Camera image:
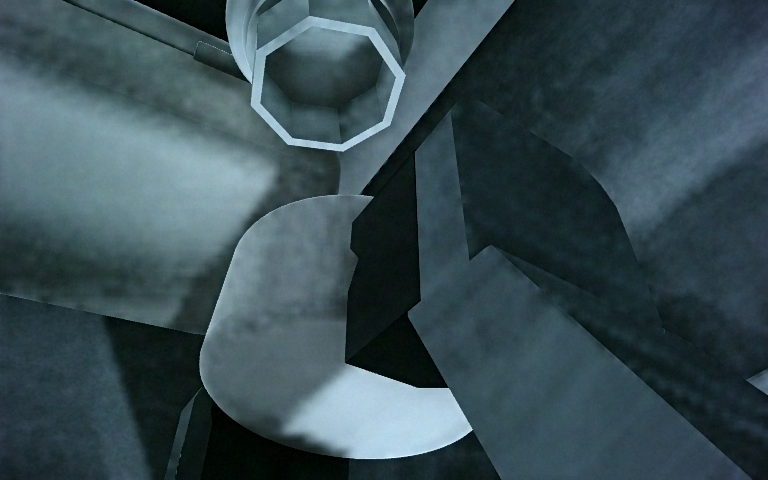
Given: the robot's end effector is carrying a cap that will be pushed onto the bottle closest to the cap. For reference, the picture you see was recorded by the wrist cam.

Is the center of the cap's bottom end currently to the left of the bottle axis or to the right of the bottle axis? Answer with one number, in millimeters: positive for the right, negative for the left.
+1.4
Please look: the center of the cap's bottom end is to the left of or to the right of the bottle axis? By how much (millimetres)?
1.4 mm right
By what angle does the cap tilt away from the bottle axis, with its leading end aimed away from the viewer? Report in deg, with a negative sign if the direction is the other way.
+2
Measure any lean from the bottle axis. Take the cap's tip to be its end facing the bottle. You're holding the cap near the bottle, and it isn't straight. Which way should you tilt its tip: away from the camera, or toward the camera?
toward
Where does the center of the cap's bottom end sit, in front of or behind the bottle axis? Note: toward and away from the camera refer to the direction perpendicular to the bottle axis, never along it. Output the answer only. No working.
Behind
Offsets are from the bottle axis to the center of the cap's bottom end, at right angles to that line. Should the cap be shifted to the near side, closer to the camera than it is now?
Yes
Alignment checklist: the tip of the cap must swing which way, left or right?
left
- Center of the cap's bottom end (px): [359, 288]
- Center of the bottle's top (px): [327, 90]
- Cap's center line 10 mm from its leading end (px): [349, 362]
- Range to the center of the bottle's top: 9.3 cm
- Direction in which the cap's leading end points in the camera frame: [0.07, -0.72, 0.70]
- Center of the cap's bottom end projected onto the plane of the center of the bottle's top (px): [338, 107]
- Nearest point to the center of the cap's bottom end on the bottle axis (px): [345, 271]
